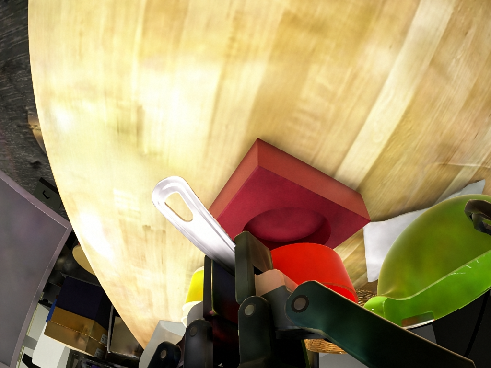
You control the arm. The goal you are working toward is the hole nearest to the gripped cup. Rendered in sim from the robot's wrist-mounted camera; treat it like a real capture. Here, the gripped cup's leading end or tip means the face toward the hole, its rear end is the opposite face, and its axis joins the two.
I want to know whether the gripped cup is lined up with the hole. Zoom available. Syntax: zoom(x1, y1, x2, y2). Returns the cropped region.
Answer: zoom(200, 170, 370, 340)
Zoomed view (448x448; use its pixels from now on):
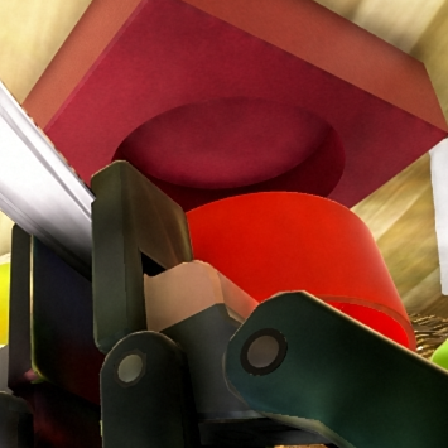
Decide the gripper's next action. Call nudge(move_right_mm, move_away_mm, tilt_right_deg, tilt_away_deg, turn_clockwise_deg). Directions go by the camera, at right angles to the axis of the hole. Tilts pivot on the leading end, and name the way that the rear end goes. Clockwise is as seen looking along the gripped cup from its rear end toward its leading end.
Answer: nudge(-3.9, 0.9, -4, 11, 0)
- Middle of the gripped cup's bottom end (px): [250, 279]
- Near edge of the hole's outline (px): [219, 97]
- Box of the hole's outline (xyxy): [109, 96, 345, 236]
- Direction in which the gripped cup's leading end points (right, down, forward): [0.00, -0.51, 0.86]
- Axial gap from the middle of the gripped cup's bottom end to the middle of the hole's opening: 36 mm
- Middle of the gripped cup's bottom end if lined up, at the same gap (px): [236, 282]
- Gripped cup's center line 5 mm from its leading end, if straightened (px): [251, 295]
